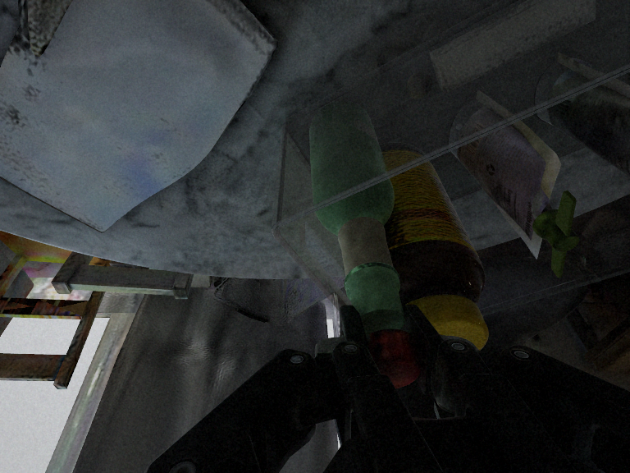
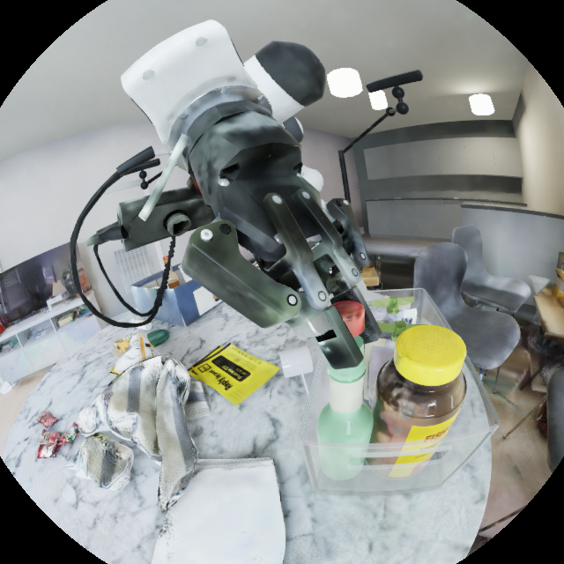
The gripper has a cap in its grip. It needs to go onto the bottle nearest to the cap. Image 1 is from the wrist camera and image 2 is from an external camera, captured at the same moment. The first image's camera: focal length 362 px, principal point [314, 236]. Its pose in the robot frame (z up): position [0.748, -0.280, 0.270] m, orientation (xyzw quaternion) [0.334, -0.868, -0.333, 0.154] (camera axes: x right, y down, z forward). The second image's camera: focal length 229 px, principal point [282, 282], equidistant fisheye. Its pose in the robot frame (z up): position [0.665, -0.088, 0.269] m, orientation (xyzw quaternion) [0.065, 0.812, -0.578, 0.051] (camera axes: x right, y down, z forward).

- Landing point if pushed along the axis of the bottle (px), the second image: [346, 341]
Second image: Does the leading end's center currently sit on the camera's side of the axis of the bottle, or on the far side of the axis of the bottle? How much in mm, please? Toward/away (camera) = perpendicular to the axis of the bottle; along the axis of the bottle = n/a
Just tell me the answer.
0 mm
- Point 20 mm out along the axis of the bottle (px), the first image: [389, 367]
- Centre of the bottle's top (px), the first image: [380, 324]
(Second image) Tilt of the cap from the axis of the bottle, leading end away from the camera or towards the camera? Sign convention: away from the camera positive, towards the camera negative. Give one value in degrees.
-1
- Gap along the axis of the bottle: 10 mm
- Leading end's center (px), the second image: [346, 327]
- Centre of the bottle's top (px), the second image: [346, 341]
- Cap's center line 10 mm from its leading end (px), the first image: [390, 368]
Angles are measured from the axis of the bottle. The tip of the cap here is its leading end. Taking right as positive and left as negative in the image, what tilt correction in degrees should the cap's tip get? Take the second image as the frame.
-2°
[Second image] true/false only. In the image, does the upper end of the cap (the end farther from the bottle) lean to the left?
true
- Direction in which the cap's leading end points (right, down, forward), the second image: [0.19, 0.94, 0.29]
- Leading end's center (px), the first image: [385, 345]
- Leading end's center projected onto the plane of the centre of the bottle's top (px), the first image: [380, 323]
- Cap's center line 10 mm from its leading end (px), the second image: [344, 313]
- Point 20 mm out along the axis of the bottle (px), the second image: [345, 314]
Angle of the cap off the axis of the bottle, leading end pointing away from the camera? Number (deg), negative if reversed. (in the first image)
2
